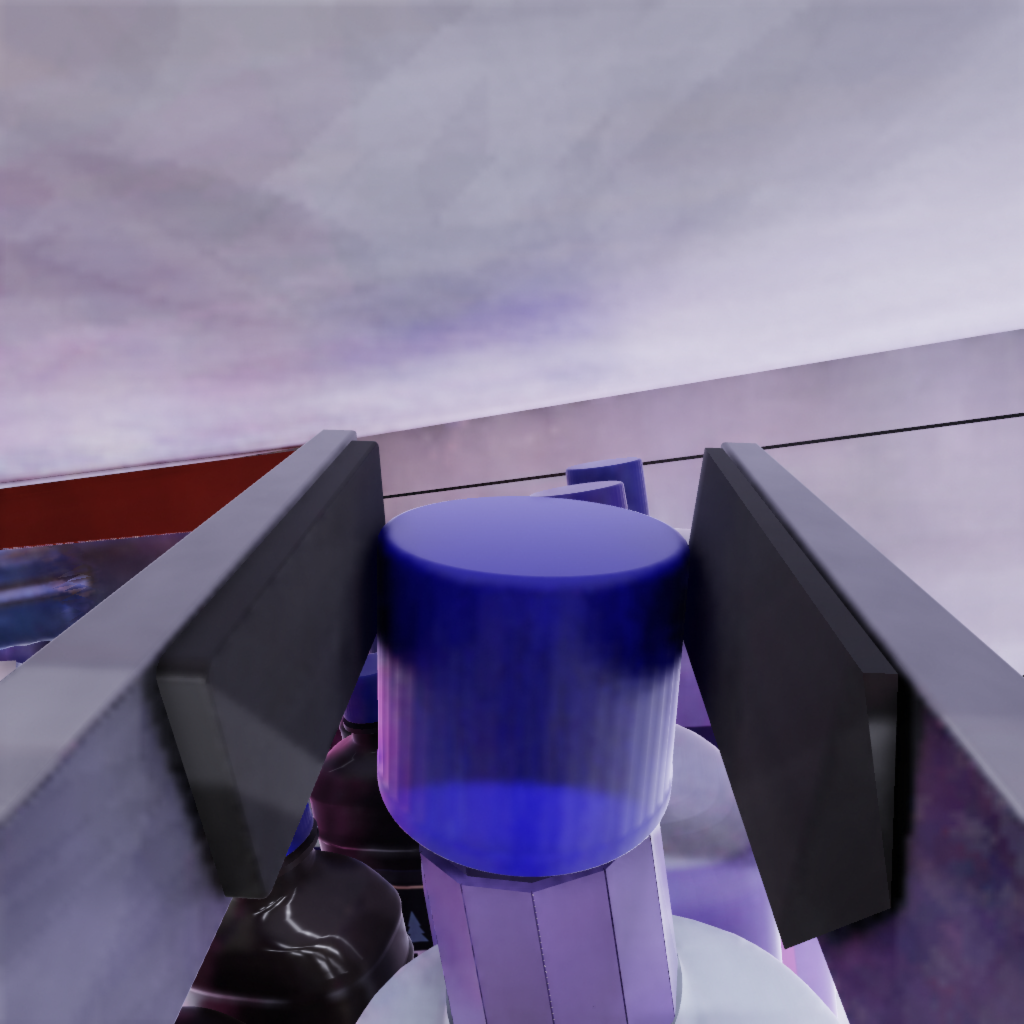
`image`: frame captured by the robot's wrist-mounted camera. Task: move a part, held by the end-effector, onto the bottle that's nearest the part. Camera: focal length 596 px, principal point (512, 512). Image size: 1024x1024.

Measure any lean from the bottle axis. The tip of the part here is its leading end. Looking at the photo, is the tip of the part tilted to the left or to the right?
To the left.
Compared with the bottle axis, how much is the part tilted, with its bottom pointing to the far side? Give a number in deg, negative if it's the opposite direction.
6
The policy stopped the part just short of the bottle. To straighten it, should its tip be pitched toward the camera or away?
Its tip should be pitched toward the camera.
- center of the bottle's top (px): (532, 798)
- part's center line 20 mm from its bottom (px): (528, 623)
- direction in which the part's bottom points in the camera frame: [-0.03, 0.97, 0.24]
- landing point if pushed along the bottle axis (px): (530, 799)
